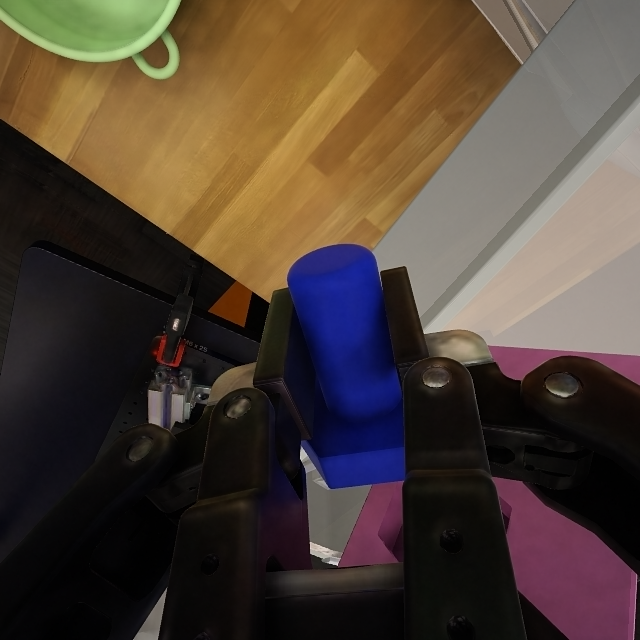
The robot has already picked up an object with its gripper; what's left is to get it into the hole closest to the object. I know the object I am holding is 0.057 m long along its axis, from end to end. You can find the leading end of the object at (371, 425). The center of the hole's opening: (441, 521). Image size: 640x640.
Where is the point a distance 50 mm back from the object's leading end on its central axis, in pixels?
(334, 283)
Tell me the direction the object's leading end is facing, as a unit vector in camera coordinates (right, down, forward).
[0.25, 0.83, 0.49]
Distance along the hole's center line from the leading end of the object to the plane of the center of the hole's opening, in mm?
58.1 mm
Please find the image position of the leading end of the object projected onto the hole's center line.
(391, 435)
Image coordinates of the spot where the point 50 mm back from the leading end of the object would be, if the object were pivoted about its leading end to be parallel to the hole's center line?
(299, 308)
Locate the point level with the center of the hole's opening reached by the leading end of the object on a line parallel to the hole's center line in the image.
(424, 510)
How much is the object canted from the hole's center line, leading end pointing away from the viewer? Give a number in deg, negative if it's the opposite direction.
-4.0
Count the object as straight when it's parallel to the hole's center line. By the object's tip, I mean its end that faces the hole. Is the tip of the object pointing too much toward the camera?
Yes
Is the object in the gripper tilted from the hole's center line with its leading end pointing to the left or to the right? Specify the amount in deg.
left, 12.3°
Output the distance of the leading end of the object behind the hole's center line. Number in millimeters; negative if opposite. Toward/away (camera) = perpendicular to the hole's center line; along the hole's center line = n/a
+7.0
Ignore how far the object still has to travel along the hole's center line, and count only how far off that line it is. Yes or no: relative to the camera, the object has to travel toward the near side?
Yes
